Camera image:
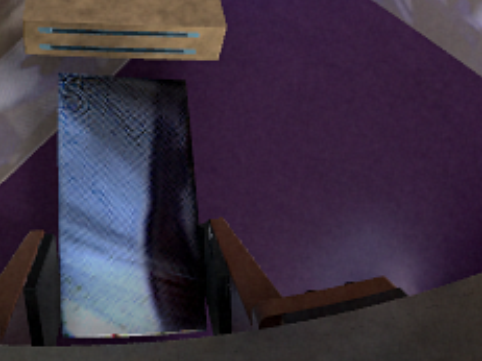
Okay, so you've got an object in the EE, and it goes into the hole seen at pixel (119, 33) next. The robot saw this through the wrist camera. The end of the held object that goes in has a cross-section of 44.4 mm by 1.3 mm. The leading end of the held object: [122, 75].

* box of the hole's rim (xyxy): [50, 28, 187, 36]
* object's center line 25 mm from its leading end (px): [126, 142]
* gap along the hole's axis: 3.3 mm
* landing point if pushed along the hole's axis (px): [122, 68]

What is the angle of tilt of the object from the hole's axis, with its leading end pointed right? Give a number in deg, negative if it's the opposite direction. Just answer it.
-1

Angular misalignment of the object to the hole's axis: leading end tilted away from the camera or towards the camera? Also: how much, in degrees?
12° towards

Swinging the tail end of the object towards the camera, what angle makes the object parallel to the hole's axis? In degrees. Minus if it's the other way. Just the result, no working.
12

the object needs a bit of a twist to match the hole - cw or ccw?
ccw

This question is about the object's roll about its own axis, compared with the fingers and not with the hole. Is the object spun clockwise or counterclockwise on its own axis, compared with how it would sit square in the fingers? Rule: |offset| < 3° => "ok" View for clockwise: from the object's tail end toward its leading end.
clockwise

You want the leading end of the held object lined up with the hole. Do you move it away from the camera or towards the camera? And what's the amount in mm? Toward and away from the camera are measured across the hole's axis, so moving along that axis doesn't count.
17.0 mm towards

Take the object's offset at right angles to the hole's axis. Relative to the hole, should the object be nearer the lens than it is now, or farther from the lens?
Nearer
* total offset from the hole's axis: 17.0 mm
